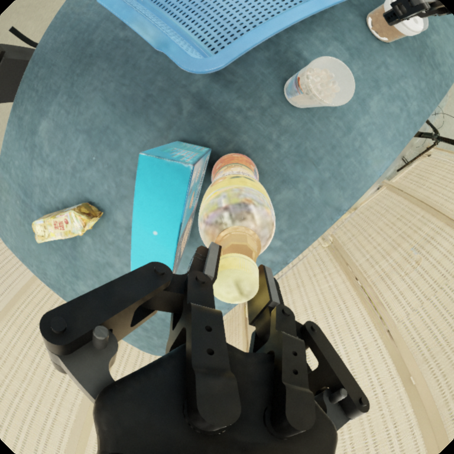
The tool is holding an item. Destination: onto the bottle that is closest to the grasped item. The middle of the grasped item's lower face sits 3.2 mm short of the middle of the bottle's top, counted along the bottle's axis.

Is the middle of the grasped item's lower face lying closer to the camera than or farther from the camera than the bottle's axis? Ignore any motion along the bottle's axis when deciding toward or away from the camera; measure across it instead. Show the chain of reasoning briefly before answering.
Leading end at x=234, y=272, bottle at x=238, y=258
Gap along the axis ≈ 3.2 mm
Pushed straight on, it lands at x=234, y=269
Its miss has a component of 11.4 px farther from the camera
Scale that way ≈ 1.26 px/mm
Offset = 11.4 / 1.26 = 9.0 mm
=> farther
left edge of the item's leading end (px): x=211, y=271
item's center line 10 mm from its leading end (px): x=233, y=283
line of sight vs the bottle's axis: 35°
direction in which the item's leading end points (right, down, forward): [0.09, -0.46, 0.88]
